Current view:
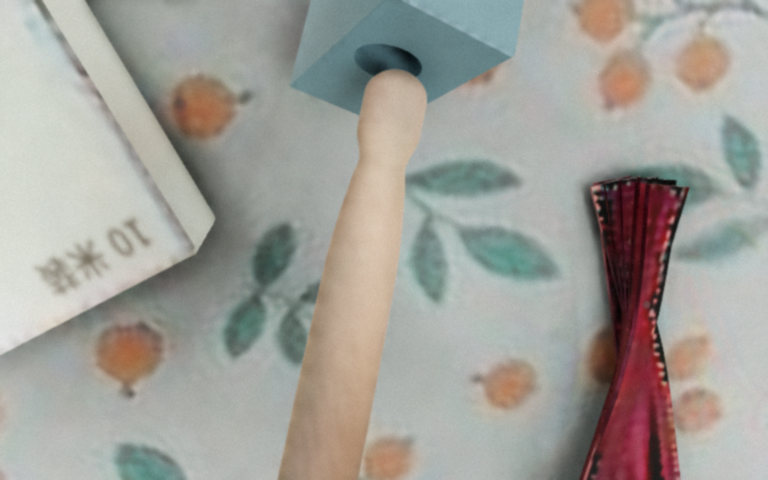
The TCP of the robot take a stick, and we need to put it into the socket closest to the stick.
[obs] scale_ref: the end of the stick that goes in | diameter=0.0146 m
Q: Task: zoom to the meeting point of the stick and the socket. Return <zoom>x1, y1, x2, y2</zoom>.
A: <zoom>280, 0, 560, 280</zoom>
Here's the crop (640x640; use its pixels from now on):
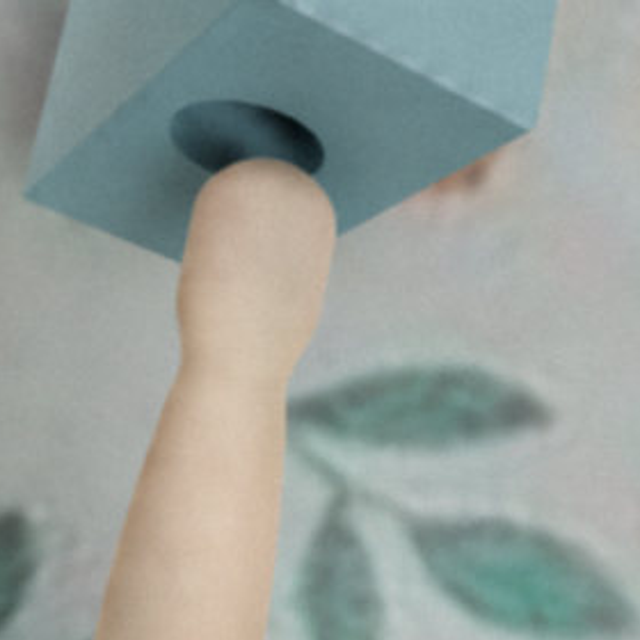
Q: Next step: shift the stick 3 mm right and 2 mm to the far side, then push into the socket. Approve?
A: No. That move goes the wrong way. Tilt the stick's back end 3° to the near side, pivoting on its leading end. Move the stick 3 mm left and 2 mm to the far side. Then slide it straight in.
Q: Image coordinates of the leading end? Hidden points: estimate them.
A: (276, 166)
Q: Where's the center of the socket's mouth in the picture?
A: (246, 144)
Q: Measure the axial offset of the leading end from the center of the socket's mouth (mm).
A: 3
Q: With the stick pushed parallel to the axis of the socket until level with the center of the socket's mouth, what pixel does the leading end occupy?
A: (281, 140)
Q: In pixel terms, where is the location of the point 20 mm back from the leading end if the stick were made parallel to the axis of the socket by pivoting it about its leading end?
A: (238, 346)
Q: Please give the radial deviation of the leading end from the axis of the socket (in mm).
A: 4
